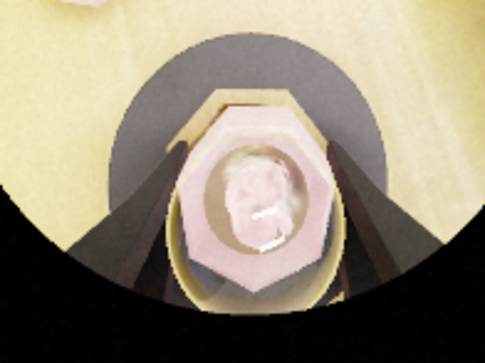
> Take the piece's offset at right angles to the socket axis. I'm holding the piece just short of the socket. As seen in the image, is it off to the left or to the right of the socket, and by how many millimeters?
To the right, 2.7 mm
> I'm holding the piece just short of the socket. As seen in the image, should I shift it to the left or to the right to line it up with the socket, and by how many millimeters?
To the left, 2.7 mm
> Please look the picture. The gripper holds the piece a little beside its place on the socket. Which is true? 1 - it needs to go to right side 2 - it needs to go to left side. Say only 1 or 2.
2
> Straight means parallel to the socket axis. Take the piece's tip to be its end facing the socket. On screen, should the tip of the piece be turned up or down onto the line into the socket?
down
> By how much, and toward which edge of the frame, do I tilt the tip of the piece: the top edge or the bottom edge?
6° toward the bottom edge
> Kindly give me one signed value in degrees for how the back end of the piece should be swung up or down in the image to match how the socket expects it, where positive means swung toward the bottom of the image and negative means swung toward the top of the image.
-6°
